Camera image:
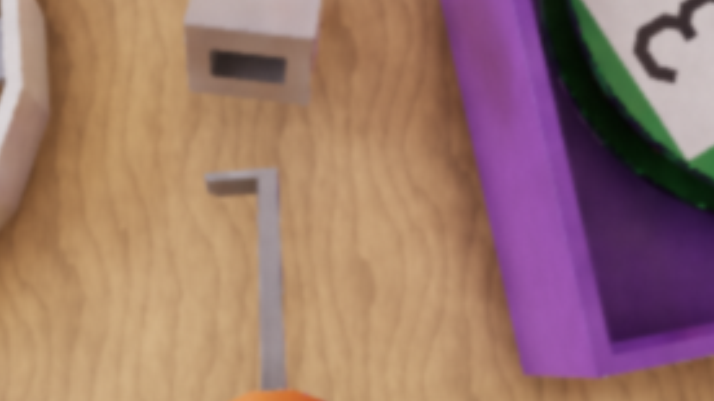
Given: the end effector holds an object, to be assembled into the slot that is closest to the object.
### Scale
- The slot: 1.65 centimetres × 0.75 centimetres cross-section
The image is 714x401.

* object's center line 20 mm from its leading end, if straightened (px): (225, 261)
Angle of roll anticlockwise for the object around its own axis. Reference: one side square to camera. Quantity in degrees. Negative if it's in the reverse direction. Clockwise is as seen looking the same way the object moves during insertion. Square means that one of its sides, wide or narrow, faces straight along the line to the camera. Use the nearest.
5
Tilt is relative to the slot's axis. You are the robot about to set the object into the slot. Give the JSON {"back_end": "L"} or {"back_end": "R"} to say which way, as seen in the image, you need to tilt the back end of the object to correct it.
{"back_end": "L"}
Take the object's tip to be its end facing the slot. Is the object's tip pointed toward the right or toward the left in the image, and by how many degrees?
Toward the left, 9°
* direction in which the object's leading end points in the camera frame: [-0.03, -0.85, 0.52]
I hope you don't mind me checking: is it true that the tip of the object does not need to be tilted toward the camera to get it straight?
No
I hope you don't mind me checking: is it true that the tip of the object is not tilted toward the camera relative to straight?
Yes
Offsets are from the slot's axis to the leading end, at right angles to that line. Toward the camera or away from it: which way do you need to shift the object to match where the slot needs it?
Away
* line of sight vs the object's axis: 50°
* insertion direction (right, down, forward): [0.13, -0.85, 0.52]
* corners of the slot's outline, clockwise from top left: (209, 49), (286, 58), (285, 84), (210, 75)
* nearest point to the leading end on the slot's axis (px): (222, 182)
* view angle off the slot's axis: 44°
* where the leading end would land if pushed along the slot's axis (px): (265, 61)
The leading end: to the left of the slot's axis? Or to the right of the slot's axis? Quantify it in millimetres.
3 mm right
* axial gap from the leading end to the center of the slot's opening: 32 mm
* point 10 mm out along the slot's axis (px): (240, 100)
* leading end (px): (242, 177)
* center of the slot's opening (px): (247, 67)
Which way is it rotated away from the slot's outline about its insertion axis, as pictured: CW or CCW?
CCW
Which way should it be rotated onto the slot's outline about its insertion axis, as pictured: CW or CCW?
CW
